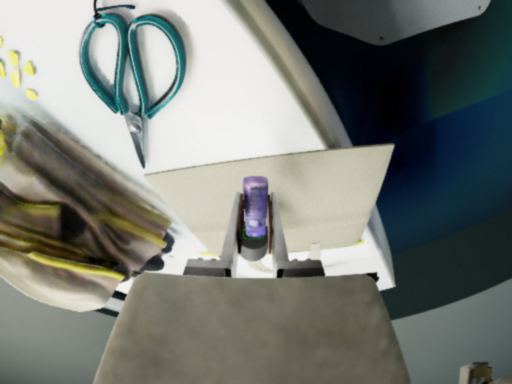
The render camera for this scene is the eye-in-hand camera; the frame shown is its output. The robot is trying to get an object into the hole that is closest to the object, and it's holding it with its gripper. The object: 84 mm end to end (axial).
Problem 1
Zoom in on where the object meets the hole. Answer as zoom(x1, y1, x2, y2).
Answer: zoom(220, 190, 320, 290)
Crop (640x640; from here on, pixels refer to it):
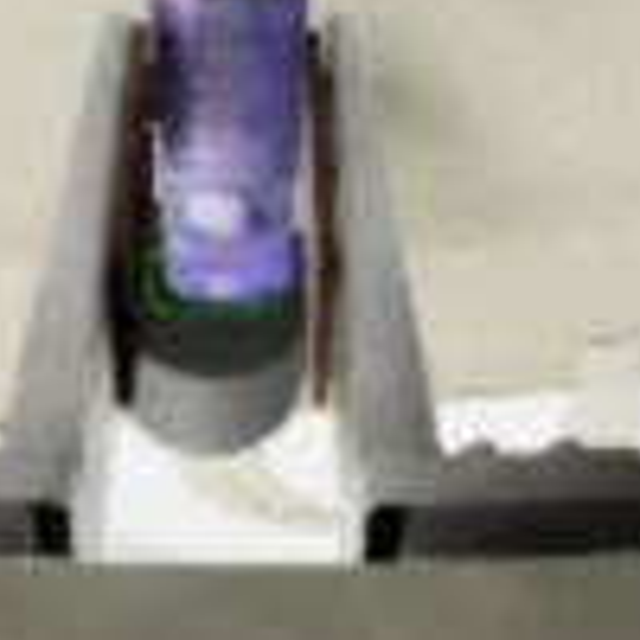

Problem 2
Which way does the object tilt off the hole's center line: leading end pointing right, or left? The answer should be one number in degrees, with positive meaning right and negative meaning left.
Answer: +2

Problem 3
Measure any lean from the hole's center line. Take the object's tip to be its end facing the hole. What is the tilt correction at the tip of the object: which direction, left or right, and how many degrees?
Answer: Left, 2°

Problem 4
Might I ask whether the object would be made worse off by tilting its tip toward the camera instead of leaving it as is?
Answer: Yes

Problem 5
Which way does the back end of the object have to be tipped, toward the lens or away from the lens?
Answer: Toward the lens
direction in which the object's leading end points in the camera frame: [0.01, 0.65, 0.76]
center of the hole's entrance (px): [212, 280]
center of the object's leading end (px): [230, 279]

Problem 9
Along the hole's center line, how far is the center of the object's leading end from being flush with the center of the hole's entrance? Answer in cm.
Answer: Unclear at this size: probably 0.40 to 3.40 cm. A closer look would settle it.

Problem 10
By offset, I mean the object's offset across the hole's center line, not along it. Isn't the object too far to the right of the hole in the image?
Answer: Yes
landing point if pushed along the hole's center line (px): [226, 342]

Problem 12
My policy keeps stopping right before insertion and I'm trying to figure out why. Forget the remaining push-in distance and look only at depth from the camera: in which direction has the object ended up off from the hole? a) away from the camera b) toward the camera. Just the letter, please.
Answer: b
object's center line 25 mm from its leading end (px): [229, 197]
